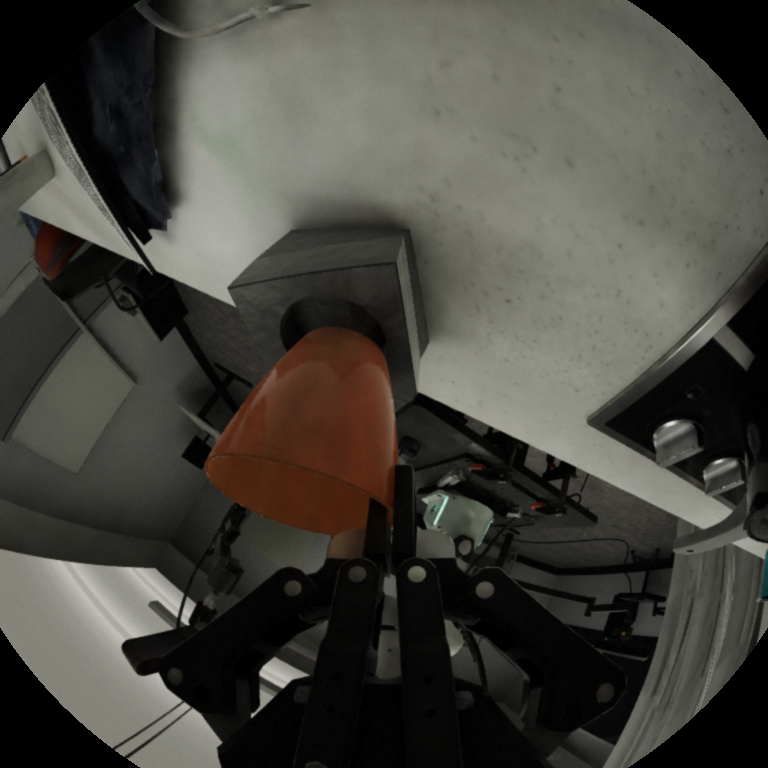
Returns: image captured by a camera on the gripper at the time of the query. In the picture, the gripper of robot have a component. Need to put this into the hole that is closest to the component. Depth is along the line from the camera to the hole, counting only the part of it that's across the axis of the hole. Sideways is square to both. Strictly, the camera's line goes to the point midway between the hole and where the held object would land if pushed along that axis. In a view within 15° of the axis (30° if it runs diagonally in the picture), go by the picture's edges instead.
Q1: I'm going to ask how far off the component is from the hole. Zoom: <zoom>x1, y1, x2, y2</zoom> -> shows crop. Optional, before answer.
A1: <zoom>160, 250, 480, 570</zoom>
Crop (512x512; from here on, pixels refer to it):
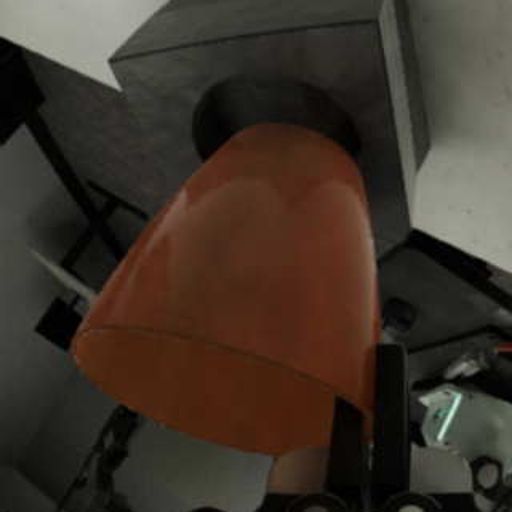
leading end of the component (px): (290, 180)
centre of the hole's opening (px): (274, 147)
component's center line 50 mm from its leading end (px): (249, 309)
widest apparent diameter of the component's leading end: 149 px
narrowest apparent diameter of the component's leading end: 103 px
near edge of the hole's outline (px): (299, 79)
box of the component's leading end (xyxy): [219, 120, 364, 229]
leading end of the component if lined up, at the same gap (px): (268, 161)
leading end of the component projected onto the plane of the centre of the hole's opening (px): (295, 166)
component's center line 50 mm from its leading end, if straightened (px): (247, 308)

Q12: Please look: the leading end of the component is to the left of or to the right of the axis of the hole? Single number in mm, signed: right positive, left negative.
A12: 8.8

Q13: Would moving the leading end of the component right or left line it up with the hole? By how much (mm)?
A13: left, 8.8 mm

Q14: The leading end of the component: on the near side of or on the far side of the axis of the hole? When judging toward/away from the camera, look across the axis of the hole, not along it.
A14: far side

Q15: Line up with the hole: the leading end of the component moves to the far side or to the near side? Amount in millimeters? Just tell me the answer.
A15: near side, 4.7 mm
